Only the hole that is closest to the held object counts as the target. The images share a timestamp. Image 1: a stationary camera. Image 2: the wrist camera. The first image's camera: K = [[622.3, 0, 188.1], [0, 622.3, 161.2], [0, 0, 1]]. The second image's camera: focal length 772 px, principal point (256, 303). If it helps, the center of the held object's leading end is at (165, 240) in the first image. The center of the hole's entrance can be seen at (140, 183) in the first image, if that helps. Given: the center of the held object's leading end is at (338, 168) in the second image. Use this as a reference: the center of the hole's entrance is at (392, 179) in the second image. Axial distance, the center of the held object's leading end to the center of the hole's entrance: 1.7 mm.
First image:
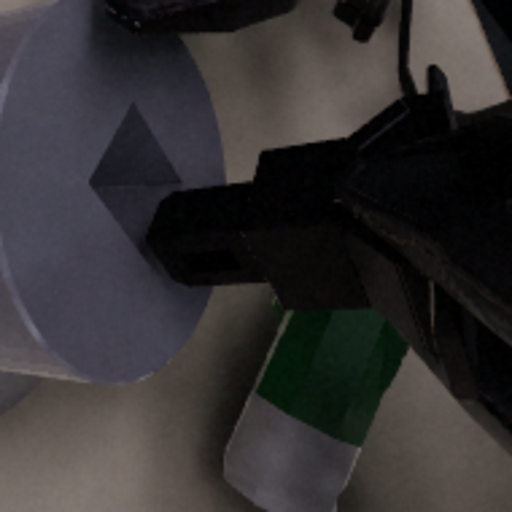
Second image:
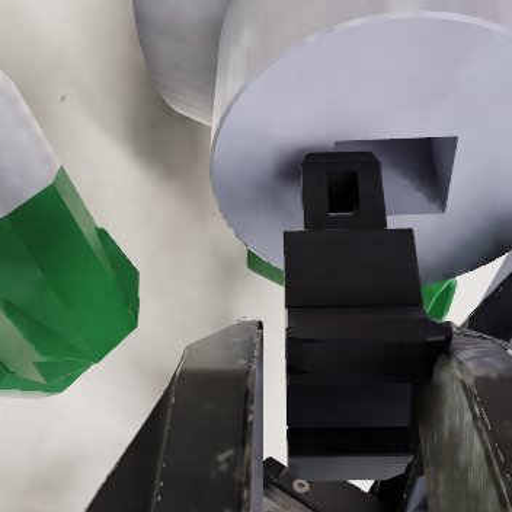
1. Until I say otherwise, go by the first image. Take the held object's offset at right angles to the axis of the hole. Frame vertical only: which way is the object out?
Toward the bottom

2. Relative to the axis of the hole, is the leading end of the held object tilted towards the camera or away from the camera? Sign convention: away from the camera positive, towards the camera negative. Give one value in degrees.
-3

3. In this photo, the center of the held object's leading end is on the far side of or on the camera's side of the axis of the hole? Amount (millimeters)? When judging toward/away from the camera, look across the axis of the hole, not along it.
Far side, 3.9 mm

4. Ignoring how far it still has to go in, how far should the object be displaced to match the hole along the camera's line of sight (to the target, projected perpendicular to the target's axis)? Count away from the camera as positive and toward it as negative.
-3.9 mm

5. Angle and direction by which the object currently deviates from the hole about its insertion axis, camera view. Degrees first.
2° clockwise

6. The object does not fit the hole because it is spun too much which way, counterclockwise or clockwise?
clockwise

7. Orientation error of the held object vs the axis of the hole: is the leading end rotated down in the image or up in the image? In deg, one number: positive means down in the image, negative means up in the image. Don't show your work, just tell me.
4

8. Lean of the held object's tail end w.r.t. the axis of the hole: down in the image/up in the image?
Up

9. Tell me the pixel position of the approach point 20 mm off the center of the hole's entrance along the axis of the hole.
(257, 176)

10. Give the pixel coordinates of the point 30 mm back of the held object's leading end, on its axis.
(352, 222)

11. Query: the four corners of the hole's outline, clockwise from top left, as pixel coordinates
(133, 101), (183, 183), (148, 264), (87, 182)

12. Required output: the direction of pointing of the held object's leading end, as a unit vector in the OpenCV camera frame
[-0.88, 0.14, 0.45]

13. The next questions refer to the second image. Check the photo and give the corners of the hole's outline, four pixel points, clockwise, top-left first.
(333, 141), (458, 136), (444, 213), (333, 217)

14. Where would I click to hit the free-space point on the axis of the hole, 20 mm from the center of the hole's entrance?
(403, 273)

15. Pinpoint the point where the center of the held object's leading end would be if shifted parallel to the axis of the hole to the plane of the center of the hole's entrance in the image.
(337, 161)

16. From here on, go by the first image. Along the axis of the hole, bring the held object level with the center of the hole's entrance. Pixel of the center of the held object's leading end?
(156, 240)

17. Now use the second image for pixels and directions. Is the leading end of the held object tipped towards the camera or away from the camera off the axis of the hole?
Towards

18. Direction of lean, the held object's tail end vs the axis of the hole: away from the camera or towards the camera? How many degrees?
Away, 5 deg
